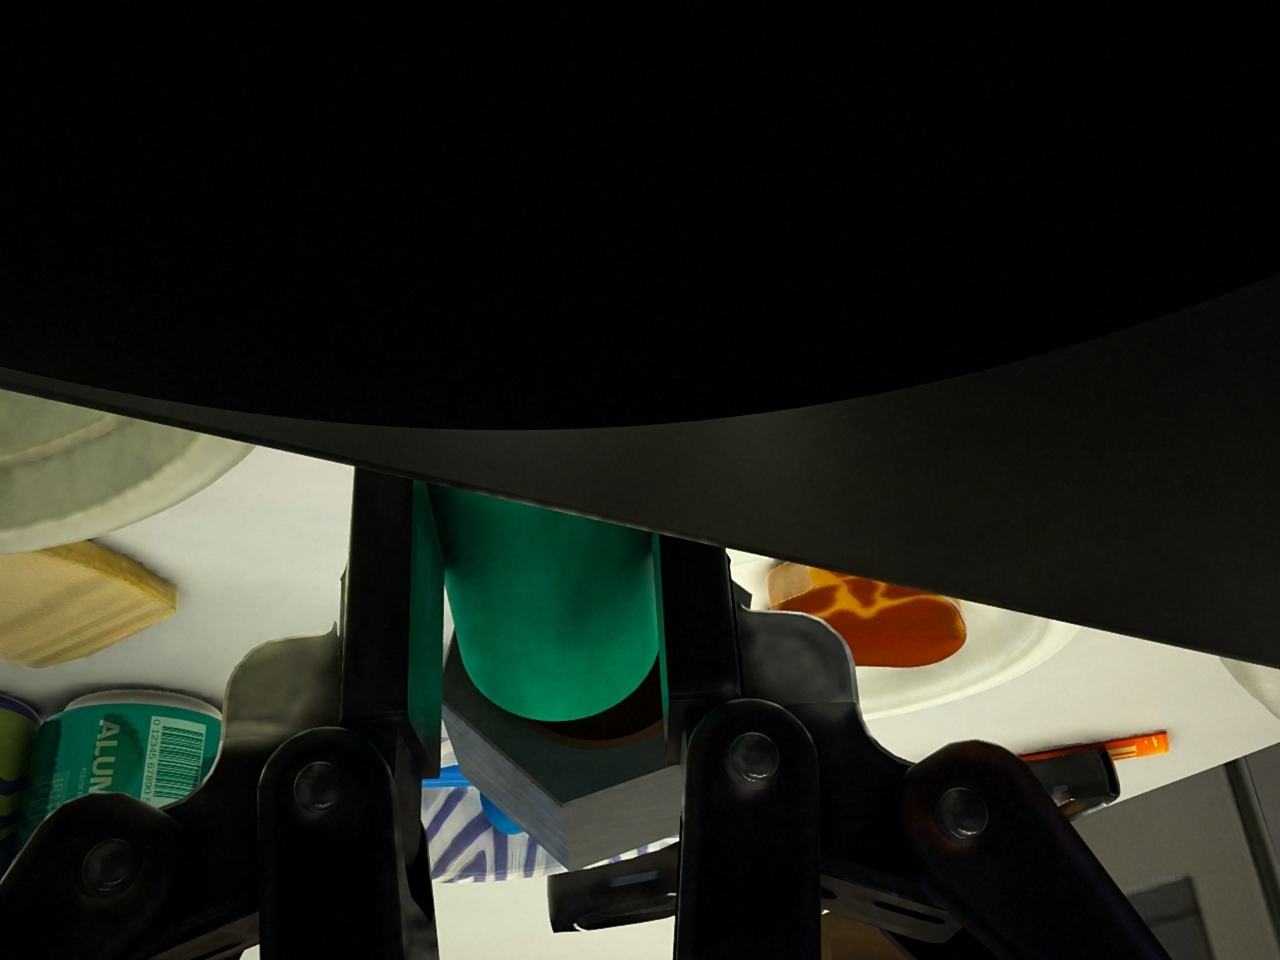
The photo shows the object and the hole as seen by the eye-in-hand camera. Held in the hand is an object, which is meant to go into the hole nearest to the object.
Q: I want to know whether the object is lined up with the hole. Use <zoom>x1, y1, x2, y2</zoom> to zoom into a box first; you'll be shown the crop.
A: <zoom>280, 480, 730, 930</zoom>
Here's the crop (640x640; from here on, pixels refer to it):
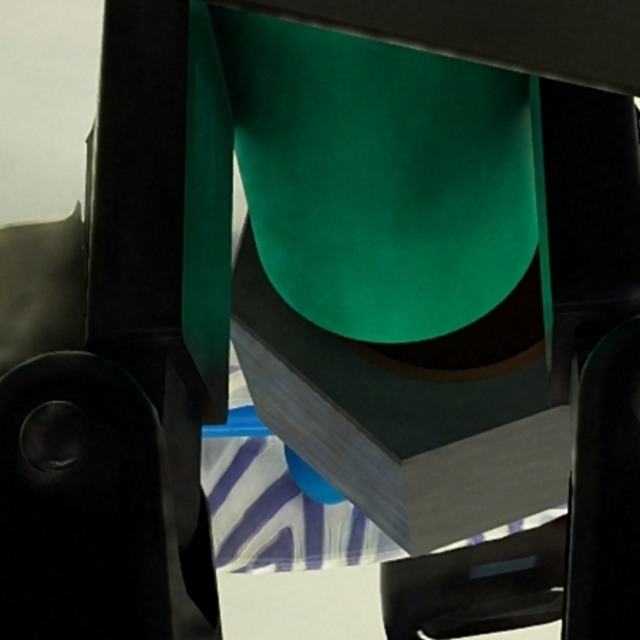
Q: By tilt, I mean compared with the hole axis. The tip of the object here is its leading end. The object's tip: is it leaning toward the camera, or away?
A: toward
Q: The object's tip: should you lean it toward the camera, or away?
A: away
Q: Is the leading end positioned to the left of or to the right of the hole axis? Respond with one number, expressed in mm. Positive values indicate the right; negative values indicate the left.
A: -5
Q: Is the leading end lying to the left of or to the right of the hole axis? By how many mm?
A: 5 mm left
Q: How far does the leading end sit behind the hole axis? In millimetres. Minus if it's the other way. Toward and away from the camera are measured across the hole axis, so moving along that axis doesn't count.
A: -3
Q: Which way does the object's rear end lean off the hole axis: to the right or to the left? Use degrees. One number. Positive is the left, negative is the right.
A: 1
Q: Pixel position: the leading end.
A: (399, 218)
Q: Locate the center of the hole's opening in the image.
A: (451, 231)
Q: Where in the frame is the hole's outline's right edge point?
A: (594, 222)
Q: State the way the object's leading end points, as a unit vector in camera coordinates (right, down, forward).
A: [0.02, 0.64, 0.76]
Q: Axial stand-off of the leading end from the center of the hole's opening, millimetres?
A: 12 mm
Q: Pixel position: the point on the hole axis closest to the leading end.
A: (450, 183)
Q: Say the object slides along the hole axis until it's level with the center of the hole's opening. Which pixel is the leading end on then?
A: (403, 265)
